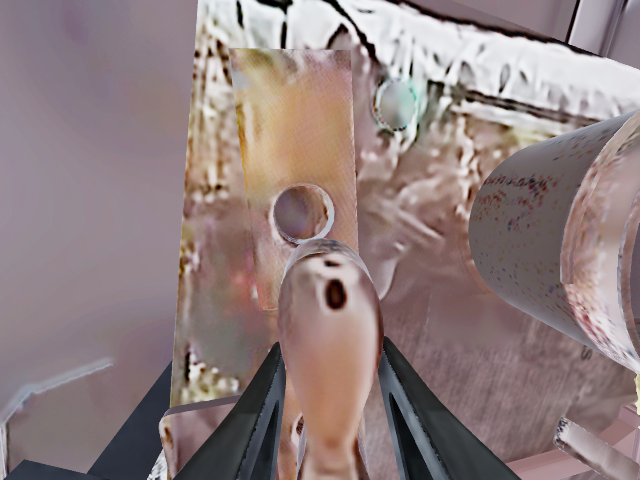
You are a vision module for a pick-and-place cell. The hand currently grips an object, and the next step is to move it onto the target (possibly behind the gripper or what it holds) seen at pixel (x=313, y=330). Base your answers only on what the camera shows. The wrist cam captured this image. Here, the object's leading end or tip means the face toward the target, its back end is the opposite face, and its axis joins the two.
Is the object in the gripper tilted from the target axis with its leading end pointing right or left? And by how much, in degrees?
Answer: right, 9°
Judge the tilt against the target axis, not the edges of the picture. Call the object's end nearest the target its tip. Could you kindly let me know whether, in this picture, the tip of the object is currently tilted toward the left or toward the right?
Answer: The tip is tilted toward the right.
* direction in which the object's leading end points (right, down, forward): [0.03, -0.15, 0.99]
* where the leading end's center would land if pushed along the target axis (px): (318,330)
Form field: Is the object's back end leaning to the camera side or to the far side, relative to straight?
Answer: The back end leans 2° to the camera side.
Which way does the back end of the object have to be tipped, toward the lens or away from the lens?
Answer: Away from the lens
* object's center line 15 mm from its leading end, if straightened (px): (332,390)
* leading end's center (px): (326,364)
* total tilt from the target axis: 9°
